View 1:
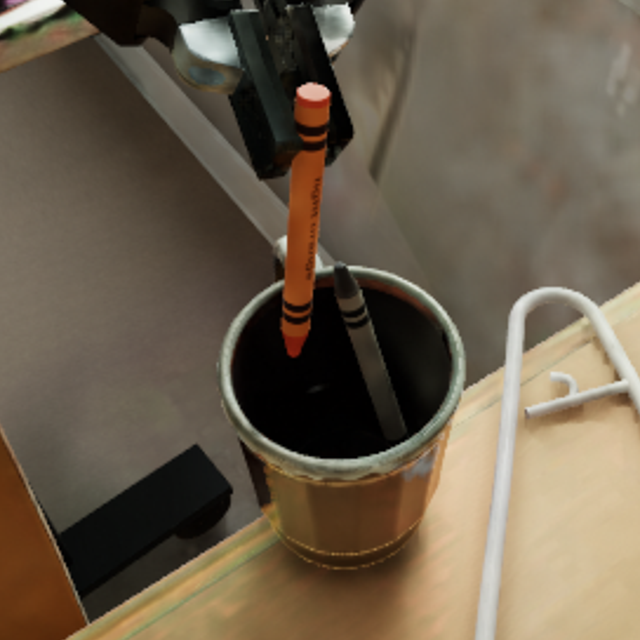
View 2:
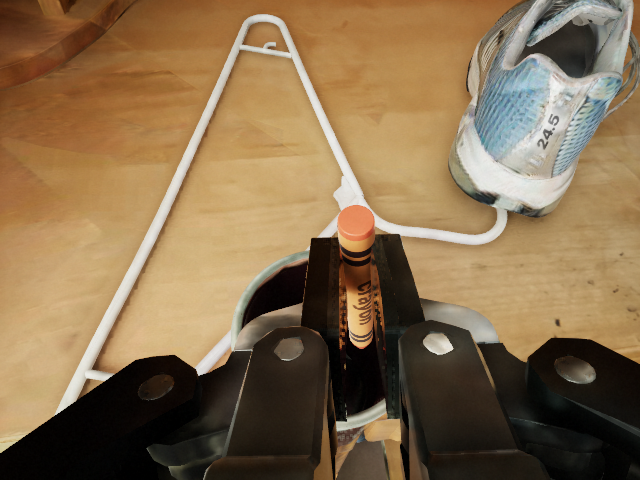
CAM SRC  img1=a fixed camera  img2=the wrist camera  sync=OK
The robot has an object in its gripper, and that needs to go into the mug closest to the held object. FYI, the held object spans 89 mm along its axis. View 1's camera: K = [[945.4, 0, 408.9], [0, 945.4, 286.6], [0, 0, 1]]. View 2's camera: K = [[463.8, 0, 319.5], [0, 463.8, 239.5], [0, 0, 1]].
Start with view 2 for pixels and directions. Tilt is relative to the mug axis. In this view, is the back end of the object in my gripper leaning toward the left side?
Yes

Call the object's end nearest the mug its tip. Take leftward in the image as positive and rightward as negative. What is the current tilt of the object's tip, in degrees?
-7°

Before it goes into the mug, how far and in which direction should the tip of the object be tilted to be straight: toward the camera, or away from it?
8° toward the camera

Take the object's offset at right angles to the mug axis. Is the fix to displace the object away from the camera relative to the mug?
Yes

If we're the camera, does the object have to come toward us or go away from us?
away from us
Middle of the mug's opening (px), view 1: (341, 358)
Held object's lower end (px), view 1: (293, 353)
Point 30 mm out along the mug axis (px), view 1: (339, 295)
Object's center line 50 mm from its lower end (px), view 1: (303, 222)
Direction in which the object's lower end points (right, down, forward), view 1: [-0.13, 0.74, 0.66]
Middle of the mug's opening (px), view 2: (328, 327)
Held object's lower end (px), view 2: (361, 344)
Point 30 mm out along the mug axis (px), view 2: (335, 290)
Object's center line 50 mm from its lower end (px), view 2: (359, 292)
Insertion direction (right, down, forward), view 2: [-0.07, 0.57, 0.82]
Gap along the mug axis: 1.0 mm
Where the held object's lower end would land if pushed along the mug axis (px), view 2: (361, 345)
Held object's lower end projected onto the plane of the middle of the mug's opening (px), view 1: (293, 355)
